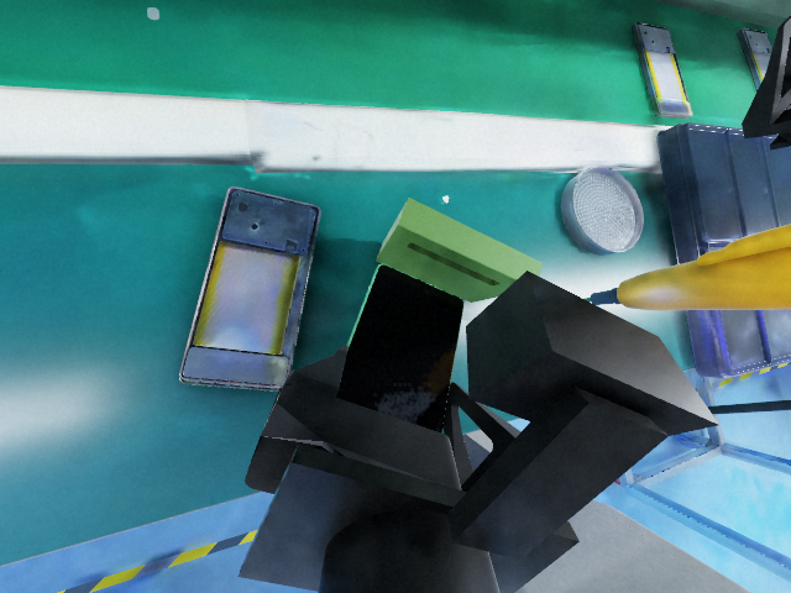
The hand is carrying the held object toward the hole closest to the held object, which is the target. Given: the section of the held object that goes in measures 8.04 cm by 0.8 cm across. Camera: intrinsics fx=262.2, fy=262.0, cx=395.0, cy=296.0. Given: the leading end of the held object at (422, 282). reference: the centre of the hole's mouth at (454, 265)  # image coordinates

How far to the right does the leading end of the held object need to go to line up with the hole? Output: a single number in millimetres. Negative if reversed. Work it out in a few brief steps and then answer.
Leading end at (422, 282), hole at (454, 265)
Gap along the axis ≈ 21.4 mm
Pushed straight in, it lands at (430, 260)
Its miss has a component of 24.5 px to the left
Scale that way ≈ 1.2 px/mm
Offset = 24.5 / 1.2 = 20.4 mm
Answer: 20.4

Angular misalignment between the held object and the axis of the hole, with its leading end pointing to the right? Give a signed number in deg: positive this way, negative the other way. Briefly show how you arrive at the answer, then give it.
Leading end at (422, 282)
50 mm back along its center line: (407, 337)
If it were straight, that would be at (402, 339)
The difference has a component of 5.0 px to the right
At about 1.3 px/mm, that's 5.0 / 1.3 = 3.8 mm
Its rear end leans asin(3.8 / 50) = 4° that way, so its leading end points to the left
Answer: -4

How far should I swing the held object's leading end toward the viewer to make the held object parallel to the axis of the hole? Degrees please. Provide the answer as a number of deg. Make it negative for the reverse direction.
15

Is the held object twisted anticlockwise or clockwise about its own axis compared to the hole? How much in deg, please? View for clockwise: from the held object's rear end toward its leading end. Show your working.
Across its leading end, its midline runs from (380, 263) to (461, 300)
Matched to the hole, that would run from (380, 264) to (461, 299)
So it's rolled about 1° clockwise
Answer: 1 deg clockwise
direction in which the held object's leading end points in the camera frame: [0.27, -0.85, 0.46]
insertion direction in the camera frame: [0.34, -0.92, 0.21]
